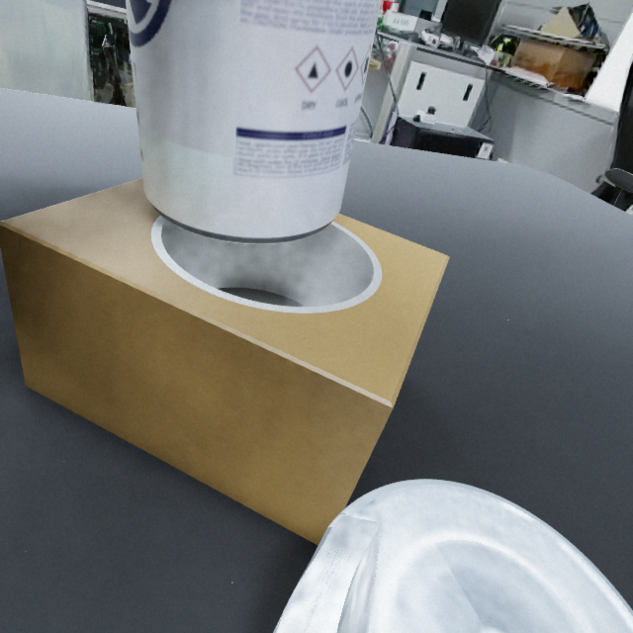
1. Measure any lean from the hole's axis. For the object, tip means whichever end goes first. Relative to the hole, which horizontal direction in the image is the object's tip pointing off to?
Right
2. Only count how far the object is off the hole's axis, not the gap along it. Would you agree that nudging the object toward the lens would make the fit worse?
No
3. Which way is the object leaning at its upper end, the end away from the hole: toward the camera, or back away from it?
Toward the camera
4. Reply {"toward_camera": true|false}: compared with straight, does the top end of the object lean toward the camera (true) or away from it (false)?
{"toward_camera": true}
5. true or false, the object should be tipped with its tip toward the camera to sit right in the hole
true
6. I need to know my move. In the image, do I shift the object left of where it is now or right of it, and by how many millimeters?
Right of it, 10.4 mm
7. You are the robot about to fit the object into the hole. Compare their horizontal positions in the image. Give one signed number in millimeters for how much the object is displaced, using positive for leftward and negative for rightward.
+10.4 mm
